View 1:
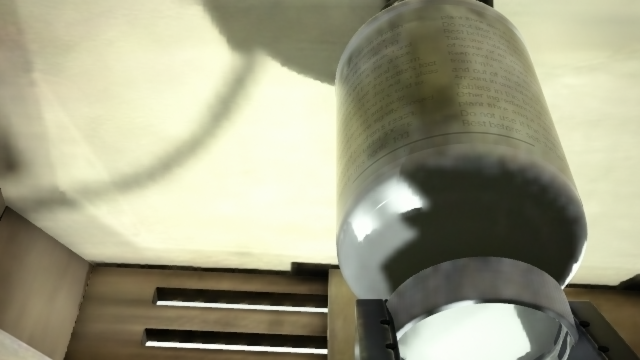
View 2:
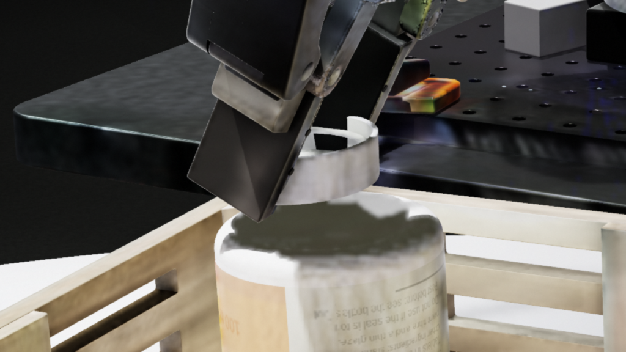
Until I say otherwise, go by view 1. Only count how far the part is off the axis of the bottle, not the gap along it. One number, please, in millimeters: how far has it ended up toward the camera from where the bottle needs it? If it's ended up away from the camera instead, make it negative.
-6.7 mm
